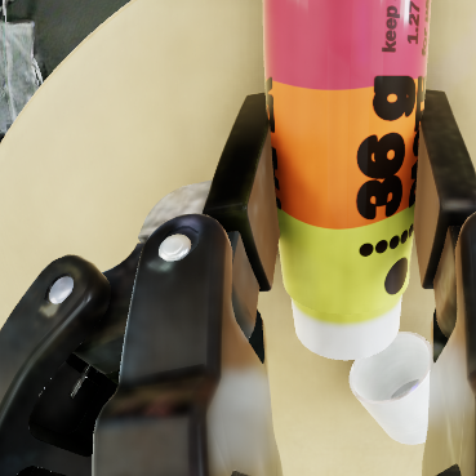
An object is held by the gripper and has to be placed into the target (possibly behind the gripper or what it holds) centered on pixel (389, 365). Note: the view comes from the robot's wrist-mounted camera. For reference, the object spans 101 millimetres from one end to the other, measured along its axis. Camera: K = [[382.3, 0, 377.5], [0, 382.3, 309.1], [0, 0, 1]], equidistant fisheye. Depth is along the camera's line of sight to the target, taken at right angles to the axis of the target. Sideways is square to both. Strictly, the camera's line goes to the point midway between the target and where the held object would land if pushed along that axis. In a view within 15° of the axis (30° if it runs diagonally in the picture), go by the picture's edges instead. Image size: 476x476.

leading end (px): (347, 323)
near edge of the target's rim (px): (407, 391)
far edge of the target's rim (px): (373, 343)
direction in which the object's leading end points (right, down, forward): [-0.03, 0.78, 0.63]
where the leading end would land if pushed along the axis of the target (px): (391, 386)

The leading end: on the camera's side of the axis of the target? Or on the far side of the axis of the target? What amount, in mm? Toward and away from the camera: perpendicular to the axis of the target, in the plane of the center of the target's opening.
8 mm to the camera's side

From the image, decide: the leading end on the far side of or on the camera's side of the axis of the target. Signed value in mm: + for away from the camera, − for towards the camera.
-8

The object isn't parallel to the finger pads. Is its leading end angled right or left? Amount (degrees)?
1° left

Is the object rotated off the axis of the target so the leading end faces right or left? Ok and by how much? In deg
24° left

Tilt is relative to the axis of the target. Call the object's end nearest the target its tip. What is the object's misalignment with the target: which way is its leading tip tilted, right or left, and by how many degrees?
Left, 24 degrees
